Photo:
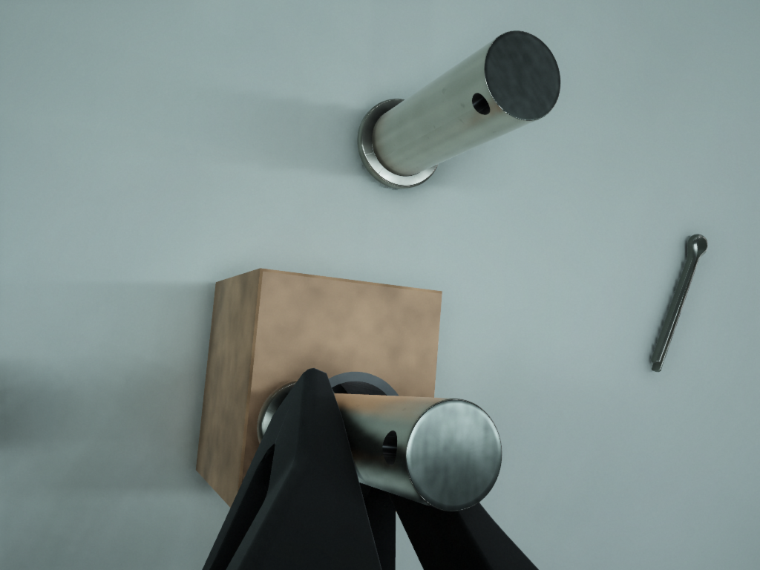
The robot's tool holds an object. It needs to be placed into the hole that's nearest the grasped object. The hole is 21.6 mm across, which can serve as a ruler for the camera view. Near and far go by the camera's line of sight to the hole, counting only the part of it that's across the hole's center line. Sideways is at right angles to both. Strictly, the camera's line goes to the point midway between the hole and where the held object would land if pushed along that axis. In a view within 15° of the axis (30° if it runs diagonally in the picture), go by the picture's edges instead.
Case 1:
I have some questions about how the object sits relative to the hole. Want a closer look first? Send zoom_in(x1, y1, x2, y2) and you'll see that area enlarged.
zoom_in(110, 220, 460, 570)
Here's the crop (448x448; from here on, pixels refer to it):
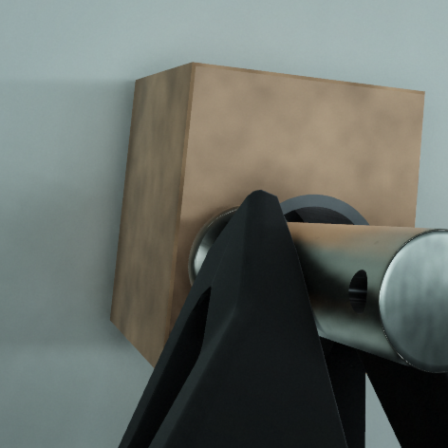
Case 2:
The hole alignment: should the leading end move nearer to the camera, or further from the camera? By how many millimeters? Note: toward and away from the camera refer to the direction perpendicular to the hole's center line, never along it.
11.9 mm further
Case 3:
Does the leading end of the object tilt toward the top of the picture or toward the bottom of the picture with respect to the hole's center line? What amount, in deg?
4° down
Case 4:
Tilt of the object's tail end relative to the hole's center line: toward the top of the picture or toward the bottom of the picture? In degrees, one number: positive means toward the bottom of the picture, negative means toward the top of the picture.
-4
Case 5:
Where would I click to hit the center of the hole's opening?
(311, 272)
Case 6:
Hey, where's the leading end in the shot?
(244, 263)
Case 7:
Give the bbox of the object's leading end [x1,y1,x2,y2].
[187, 204, 299, 323]
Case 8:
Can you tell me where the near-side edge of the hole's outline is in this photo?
(253, 250)
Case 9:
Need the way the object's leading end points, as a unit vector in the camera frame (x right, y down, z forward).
[-0.40, 0.12, 0.91]
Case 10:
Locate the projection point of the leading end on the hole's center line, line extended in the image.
(315, 274)
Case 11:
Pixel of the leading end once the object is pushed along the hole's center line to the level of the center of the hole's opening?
(241, 262)
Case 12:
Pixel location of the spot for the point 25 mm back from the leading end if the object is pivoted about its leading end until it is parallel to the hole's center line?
(300, 286)
